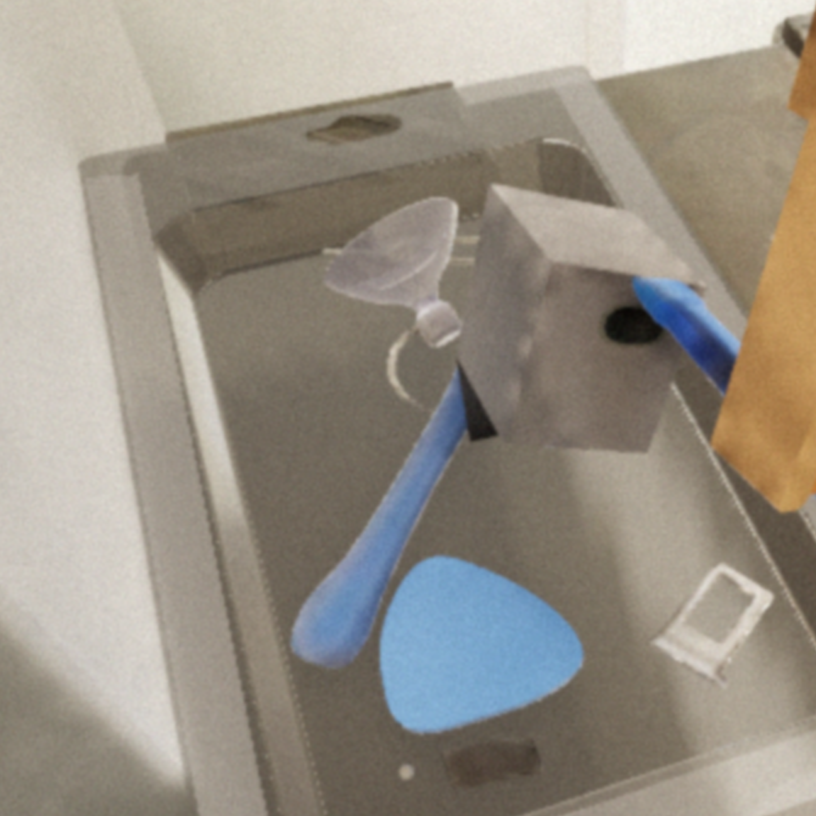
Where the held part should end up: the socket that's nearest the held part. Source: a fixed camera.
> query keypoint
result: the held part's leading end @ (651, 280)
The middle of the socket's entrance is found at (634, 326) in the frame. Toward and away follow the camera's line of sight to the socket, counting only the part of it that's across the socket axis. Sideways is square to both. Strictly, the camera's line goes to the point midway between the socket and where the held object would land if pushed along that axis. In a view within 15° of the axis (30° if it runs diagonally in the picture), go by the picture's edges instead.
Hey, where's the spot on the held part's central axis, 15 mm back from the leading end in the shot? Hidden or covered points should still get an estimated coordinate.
(711, 342)
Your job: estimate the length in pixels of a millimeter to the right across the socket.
7.1
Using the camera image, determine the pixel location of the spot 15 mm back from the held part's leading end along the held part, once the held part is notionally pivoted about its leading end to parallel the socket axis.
(696, 330)
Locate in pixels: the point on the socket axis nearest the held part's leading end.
(639, 332)
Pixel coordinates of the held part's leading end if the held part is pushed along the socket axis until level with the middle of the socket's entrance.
(645, 274)
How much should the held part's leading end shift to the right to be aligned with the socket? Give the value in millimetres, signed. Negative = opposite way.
-5.9
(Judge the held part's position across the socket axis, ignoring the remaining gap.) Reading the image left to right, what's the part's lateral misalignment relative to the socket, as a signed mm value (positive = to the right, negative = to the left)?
+5.9 mm
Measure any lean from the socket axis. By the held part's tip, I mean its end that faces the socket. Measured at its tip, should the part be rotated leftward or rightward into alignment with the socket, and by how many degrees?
Rightward, 2°
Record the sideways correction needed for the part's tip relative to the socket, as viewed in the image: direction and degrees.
Right, 2°
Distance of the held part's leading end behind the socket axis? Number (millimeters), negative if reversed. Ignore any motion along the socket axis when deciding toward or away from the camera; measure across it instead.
-4.7
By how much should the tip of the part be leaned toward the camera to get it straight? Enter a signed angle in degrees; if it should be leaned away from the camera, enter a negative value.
-13°
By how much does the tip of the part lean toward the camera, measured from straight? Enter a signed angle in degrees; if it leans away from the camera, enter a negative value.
13°
